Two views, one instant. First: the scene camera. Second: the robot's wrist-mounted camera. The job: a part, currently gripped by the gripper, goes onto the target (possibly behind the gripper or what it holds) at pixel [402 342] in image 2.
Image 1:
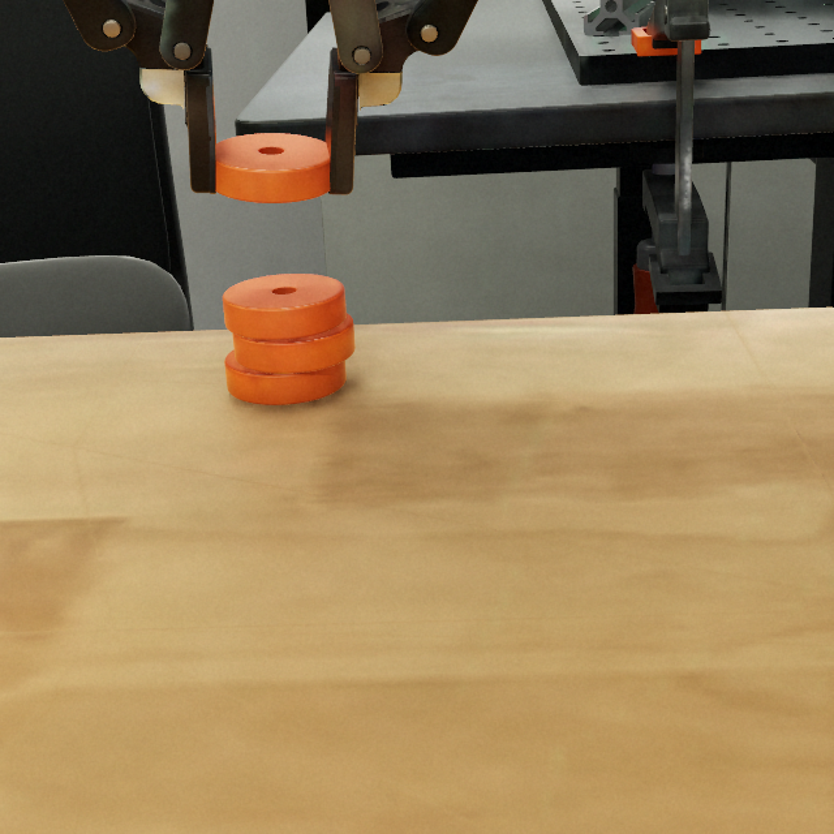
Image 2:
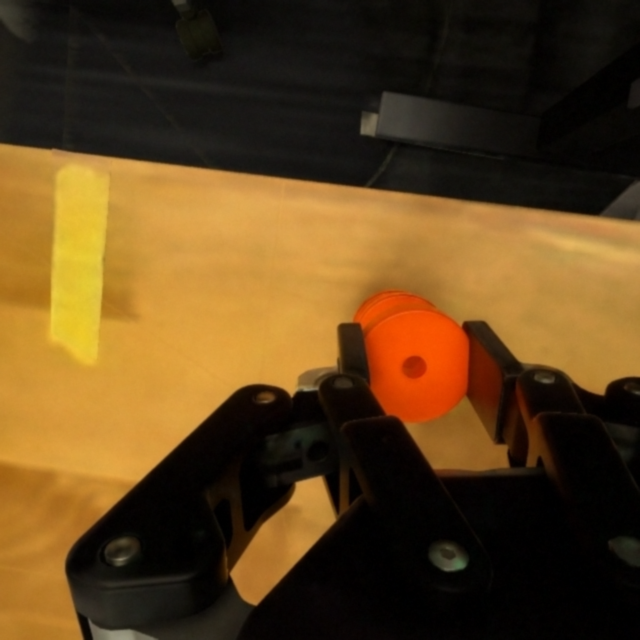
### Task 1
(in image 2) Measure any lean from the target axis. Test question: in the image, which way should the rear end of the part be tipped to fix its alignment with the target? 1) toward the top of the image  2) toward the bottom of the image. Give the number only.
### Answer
1

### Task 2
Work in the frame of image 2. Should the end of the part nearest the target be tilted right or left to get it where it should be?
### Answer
right

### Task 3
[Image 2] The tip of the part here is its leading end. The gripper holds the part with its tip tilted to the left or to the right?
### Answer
The tip is tilted to the left.

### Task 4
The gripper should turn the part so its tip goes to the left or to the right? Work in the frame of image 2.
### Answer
So the tip goes to the right.
